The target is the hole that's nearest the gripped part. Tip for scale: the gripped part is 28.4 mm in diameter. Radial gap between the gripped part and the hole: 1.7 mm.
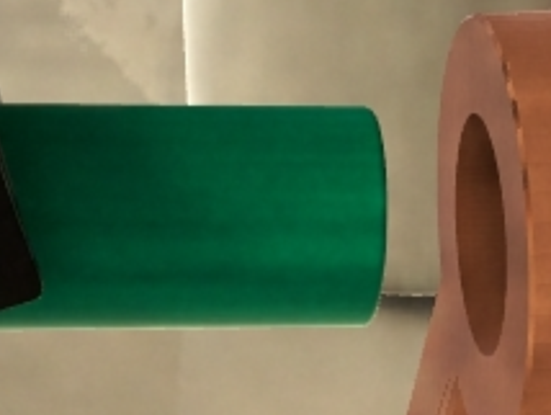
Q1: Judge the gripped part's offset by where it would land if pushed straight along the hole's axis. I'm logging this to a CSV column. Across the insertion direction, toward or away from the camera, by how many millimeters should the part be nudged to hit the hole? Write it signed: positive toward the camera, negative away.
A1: -2.9
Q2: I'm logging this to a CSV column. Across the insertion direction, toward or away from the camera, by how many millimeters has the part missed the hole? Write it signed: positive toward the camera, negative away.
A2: 2.9
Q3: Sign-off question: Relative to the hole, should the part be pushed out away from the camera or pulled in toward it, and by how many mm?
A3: Out away from the camera, 2.9 mm
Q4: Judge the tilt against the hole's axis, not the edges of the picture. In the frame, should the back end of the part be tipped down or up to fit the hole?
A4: down
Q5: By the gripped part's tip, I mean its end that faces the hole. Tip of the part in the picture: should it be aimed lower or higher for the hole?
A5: higher
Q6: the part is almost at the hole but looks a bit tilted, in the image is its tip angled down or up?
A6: its tip is angled down.
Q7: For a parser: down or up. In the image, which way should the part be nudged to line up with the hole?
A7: down
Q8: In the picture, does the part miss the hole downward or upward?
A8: It misses upward in the picture.
